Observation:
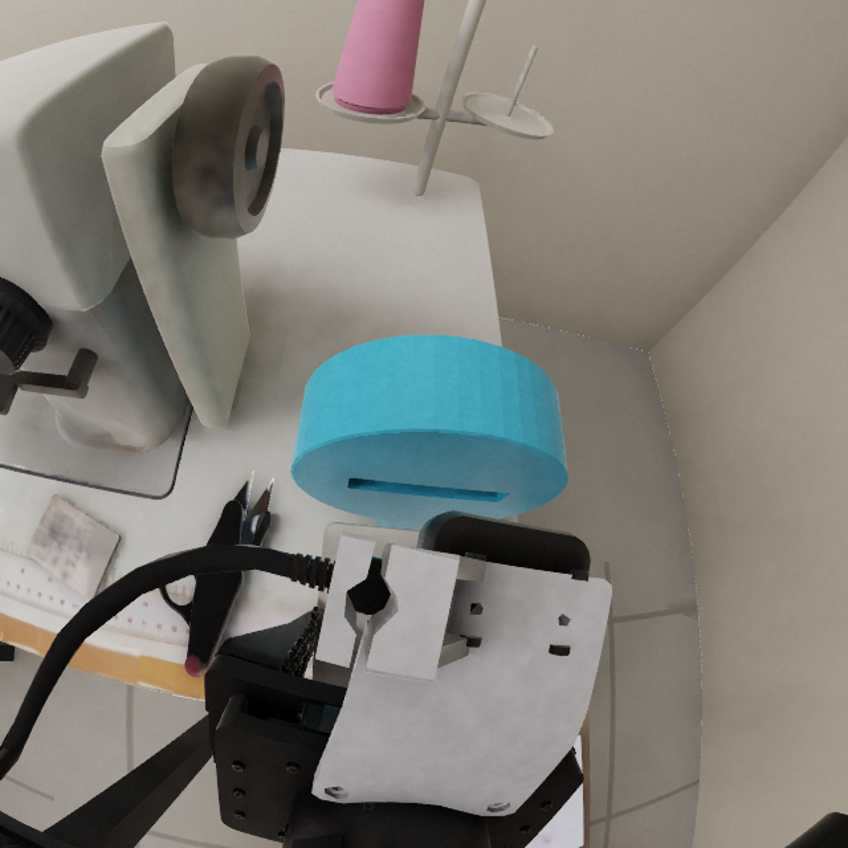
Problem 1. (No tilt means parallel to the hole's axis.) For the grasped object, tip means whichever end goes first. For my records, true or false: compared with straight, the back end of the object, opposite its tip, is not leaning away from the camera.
False

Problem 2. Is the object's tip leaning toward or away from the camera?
It's leaning toward the camera.

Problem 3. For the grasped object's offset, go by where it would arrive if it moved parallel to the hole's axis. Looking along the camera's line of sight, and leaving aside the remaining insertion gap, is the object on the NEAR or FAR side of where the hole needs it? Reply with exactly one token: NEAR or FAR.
FAR

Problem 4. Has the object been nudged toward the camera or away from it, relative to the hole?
Away from it

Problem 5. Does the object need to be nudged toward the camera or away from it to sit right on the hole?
Toward it

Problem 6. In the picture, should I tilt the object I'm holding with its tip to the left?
Yes

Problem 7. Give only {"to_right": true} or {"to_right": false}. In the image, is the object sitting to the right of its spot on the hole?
{"to_right": false}
